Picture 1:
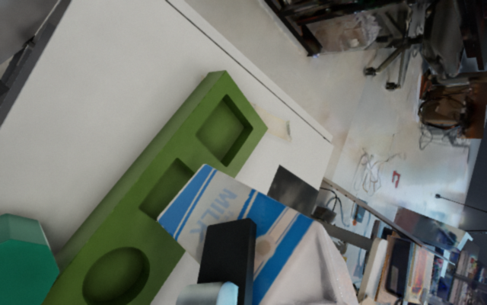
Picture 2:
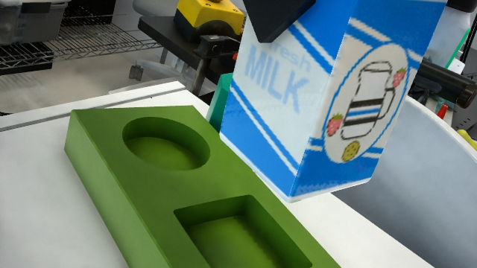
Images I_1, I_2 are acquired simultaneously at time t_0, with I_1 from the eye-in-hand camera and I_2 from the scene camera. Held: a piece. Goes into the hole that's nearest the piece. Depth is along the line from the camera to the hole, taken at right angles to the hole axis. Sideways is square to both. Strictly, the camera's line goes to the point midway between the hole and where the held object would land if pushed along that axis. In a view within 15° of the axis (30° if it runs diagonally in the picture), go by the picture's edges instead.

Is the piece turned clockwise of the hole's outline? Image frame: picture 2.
Yes.
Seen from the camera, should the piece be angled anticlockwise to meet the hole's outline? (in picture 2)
Yes
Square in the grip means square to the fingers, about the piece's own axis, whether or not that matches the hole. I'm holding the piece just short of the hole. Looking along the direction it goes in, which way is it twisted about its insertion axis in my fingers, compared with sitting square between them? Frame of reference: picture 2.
Clockwise
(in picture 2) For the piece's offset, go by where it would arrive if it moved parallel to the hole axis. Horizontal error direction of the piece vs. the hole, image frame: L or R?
R
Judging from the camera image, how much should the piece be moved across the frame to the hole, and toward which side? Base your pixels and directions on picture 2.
4.0 mm toward the left
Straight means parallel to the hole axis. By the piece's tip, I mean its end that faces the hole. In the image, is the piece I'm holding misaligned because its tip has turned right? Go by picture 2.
Yes
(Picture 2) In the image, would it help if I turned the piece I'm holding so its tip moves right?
No
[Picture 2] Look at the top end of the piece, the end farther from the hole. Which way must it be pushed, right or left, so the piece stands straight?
Right
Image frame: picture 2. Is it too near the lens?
No
